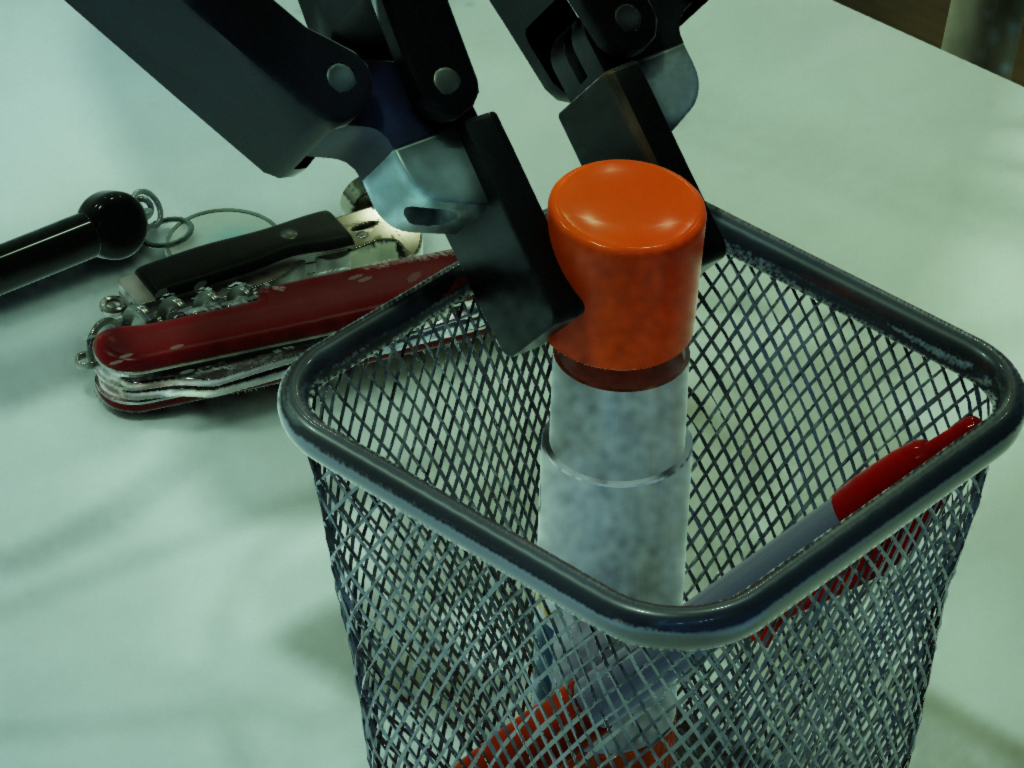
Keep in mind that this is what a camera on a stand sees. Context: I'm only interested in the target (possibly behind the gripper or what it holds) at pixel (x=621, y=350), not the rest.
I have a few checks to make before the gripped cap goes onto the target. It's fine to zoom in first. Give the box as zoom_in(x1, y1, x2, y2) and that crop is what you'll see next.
zoom_in(520, 160, 860, 500)
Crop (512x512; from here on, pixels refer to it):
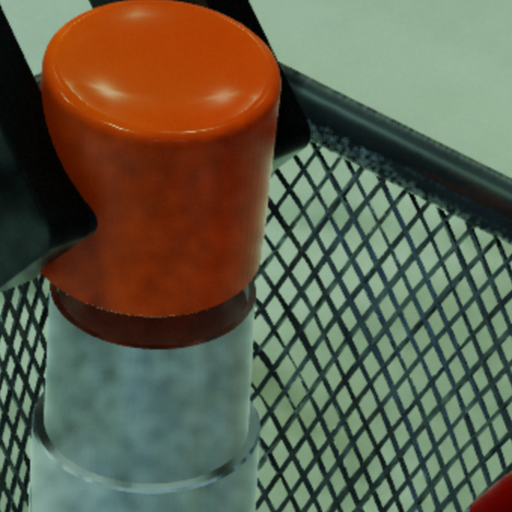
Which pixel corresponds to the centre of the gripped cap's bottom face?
[143, 243]
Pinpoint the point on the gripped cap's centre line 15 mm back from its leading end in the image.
[154, 138]
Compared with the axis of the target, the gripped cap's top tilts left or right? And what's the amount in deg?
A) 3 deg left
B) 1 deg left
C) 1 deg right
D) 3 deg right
D
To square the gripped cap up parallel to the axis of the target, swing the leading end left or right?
Right
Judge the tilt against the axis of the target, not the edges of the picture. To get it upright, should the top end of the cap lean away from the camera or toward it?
away
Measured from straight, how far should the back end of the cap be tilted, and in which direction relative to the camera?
3°, away from the camera
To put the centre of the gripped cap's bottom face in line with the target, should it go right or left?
Right
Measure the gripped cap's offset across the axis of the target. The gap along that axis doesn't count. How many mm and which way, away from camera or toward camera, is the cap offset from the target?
1.0 mm away from the camera.
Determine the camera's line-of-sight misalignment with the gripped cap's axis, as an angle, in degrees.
52
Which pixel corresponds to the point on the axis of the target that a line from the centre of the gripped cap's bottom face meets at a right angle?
[154, 249]
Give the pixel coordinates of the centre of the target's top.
[153, 287]
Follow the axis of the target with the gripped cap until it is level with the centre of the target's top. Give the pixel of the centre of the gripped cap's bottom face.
[141, 281]
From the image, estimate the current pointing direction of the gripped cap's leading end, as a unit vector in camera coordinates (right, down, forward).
[-0.07, 0.78, 0.63]
